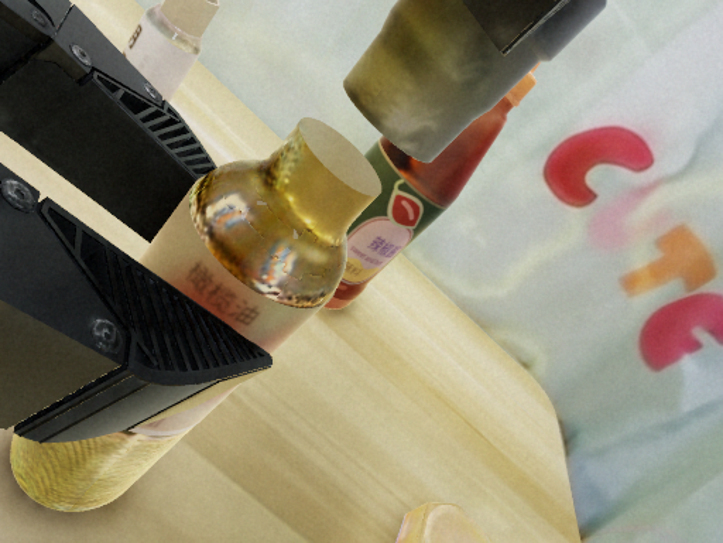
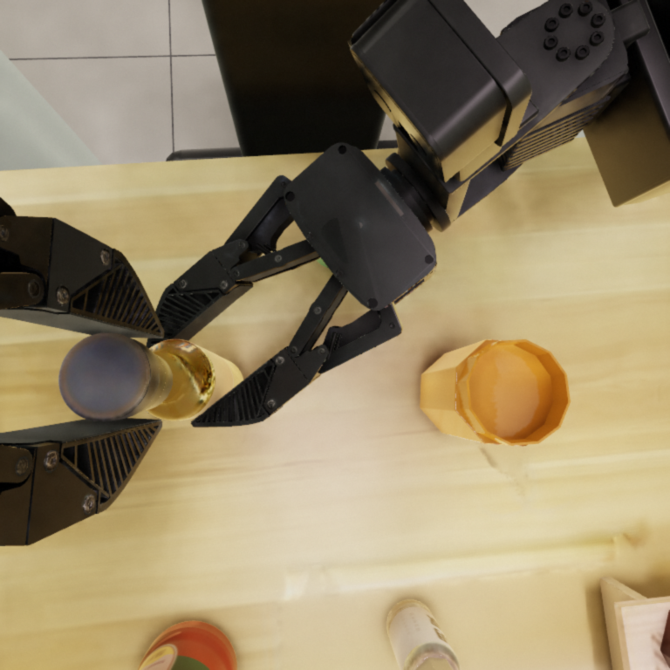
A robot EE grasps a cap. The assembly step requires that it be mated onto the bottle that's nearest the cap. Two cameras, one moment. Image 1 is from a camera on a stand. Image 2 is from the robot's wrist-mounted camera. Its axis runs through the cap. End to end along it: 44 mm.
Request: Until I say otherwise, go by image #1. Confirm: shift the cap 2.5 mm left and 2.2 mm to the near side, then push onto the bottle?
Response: Yes. It's already straight, so go ahead.
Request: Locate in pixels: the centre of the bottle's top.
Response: [342, 156]
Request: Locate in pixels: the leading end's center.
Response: [388, 121]
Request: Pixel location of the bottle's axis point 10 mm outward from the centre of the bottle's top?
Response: [371, 124]
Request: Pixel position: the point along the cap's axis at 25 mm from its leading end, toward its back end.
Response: [469, 27]
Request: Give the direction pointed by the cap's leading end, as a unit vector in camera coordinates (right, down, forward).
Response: [-0.64, 0.63, 0.44]
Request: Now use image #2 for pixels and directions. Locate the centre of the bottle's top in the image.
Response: [157, 377]
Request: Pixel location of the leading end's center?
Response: [143, 381]
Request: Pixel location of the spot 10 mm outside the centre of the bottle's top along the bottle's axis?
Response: [150, 376]
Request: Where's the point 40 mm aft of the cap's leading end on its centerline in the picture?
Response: [109, 378]
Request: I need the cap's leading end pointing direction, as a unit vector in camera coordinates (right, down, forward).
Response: [-0.08, 0.13, 0.99]
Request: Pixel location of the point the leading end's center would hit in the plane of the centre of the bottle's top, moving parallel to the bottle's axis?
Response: [152, 382]
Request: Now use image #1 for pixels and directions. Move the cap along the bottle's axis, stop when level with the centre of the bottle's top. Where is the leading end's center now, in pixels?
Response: [352, 161]
